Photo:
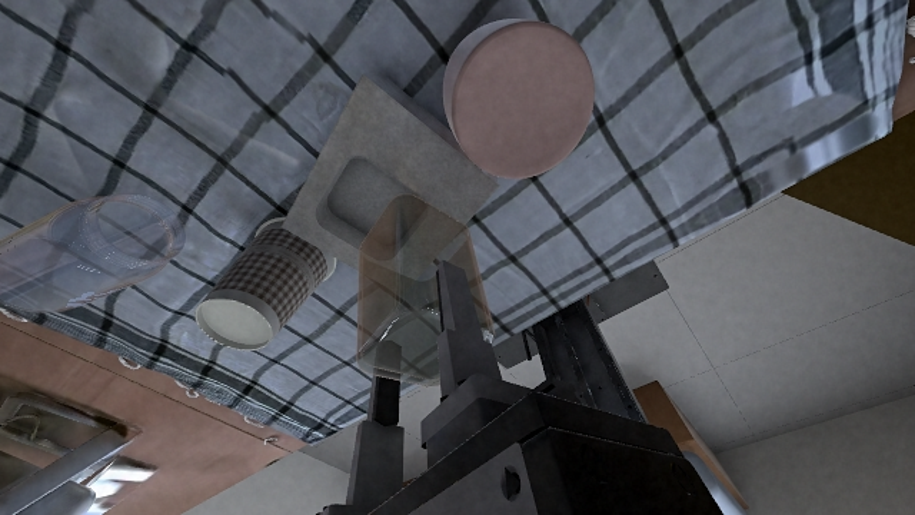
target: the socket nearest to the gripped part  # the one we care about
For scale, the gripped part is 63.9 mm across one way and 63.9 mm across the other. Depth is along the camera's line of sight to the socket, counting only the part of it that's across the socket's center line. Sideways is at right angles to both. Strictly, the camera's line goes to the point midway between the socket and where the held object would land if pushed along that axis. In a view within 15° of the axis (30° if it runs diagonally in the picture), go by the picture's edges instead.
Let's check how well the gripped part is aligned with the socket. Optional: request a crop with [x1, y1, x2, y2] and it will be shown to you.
[240, 70, 560, 390]
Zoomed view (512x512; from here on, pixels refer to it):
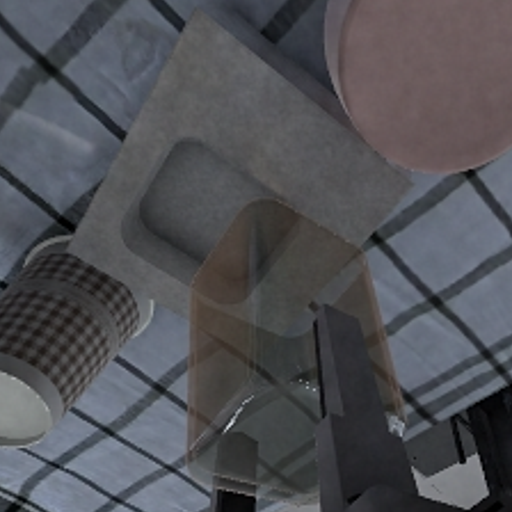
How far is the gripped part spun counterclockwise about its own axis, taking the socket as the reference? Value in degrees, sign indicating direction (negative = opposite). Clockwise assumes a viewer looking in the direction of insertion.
1
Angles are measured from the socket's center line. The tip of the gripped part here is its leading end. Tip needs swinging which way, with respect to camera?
Away from the camera.
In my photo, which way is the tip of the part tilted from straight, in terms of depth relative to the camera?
Toward the camera
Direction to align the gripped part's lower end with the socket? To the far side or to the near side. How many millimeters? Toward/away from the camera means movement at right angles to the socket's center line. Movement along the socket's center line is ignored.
Near side, 4 mm
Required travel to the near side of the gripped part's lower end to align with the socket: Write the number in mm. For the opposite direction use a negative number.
4
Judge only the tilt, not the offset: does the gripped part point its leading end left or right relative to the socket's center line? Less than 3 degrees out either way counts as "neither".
Left
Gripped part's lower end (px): (280, 276)
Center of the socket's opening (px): (209, 229)
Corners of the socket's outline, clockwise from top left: (178, 122), (311, 218), (234, 314), (110, 239)
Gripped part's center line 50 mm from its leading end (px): (289, 355)
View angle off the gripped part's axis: 36 degrees
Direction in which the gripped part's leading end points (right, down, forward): [-0.17, -0.62, 0.76]
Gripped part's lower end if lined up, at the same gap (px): (204, 238)
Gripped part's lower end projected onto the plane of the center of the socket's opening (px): (282, 266)
